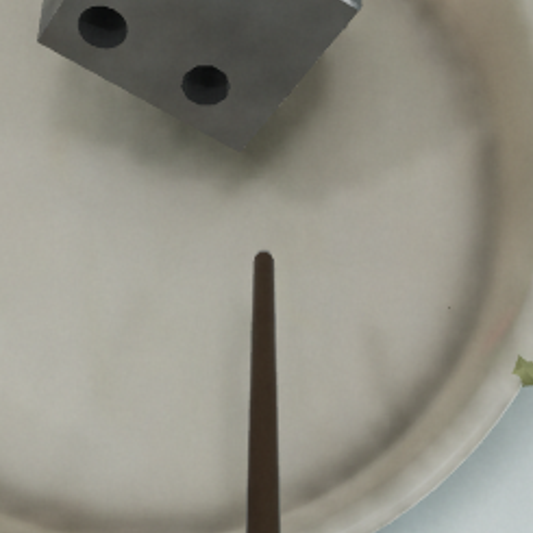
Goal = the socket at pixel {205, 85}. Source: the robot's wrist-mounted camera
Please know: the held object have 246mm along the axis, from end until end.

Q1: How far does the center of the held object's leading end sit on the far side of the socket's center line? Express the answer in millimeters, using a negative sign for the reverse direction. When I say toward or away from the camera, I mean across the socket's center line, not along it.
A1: 9.9
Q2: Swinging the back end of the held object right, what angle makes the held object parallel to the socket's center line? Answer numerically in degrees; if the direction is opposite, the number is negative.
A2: -1
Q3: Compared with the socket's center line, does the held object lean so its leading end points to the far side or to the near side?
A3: far side
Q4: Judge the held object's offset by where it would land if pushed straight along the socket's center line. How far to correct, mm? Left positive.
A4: 12.6 mm
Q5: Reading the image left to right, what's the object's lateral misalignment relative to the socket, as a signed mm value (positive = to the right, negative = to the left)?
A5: +12.6 mm
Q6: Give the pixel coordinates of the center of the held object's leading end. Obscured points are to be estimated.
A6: [263, 256]
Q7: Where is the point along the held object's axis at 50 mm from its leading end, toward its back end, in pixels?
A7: [263, 437]
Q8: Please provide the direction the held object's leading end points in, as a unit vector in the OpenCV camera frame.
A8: [-0.02, -0.79, 0.61]
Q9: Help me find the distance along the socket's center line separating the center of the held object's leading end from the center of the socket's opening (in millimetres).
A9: 35.4 mm
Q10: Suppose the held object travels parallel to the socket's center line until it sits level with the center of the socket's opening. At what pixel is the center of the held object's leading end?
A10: [266, 129]
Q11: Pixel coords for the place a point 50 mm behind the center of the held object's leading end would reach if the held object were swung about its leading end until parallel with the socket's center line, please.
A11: [258, 462]
